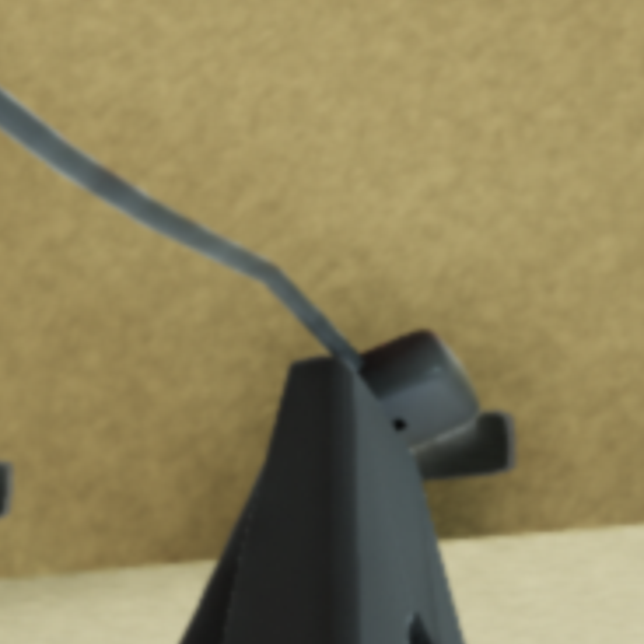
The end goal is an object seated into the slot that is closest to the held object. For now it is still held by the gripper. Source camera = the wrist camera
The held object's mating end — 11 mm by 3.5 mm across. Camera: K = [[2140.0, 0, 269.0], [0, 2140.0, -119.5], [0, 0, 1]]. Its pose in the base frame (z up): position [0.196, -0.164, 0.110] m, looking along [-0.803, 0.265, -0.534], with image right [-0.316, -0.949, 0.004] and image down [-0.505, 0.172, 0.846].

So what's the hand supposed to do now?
Twist the object 17.5° clockwise, as seen from its rear end. Then guide it straight in.
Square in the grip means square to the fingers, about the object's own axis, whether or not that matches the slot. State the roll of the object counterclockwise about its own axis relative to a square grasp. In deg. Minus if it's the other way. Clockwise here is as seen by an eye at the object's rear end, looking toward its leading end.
16.0
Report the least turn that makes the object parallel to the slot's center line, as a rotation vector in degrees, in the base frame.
[0, 0, -1]
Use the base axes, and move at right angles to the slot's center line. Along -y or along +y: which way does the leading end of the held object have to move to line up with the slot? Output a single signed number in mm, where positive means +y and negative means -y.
-0.1
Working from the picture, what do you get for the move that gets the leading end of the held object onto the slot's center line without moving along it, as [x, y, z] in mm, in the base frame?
[0.0, -0.1, 0.1]
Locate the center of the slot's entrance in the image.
(424, 448)
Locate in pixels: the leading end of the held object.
(406, 428)
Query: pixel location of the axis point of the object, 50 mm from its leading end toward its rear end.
(117, 122)
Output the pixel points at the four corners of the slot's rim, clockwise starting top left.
(342, 426), (506, 409), (509, 470), (343, 485)
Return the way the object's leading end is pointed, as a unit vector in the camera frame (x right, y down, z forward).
[0.33, 0.50, 0.80]
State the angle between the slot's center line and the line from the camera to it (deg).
22.3°
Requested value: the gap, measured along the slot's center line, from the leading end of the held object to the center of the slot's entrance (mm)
4.0 mm
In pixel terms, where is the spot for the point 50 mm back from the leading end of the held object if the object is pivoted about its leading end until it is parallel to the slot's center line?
(128, 113)
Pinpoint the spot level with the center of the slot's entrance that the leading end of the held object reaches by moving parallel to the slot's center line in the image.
(422, 446)
